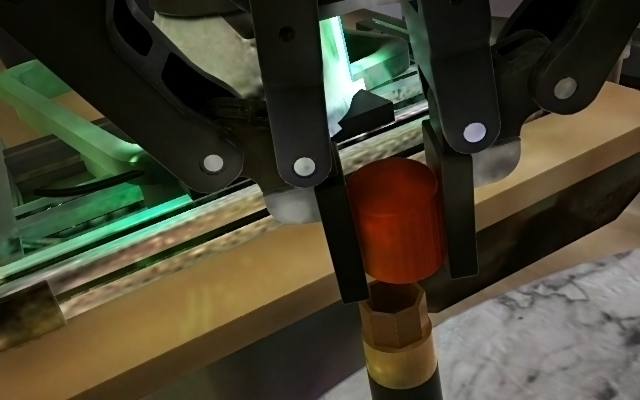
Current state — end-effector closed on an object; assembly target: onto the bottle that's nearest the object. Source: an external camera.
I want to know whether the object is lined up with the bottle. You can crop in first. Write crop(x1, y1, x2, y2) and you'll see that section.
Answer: crop(290, 80, 550, 340)
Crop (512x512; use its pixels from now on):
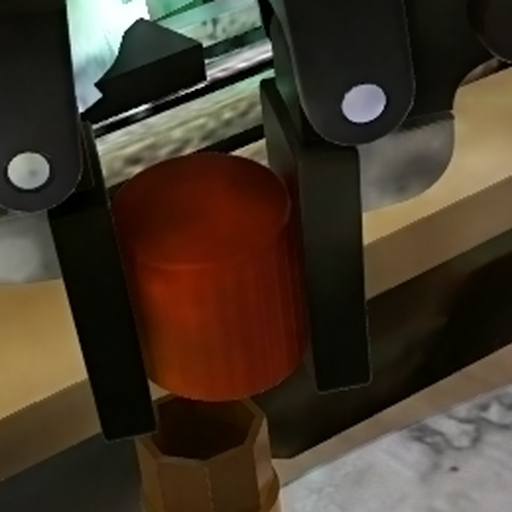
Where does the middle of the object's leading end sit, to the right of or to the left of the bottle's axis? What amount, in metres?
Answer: 0.0043 m right
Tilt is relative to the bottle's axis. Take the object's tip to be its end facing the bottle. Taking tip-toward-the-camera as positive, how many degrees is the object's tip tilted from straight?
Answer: -10.5 degrees
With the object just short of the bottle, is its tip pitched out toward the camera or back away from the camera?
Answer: Back away from the camera
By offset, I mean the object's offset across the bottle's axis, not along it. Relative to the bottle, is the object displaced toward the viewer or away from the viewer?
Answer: Toward the viewer
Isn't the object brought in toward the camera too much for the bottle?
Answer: Yes
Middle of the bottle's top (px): (198,423)
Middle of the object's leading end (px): (217,336)
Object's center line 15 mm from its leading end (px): (206,251)
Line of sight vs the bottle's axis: 51.1°
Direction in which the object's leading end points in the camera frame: [0.17, 0.75, 0.64]
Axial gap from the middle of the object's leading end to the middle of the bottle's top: 0.0186 m
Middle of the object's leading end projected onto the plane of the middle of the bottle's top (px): (232,445)
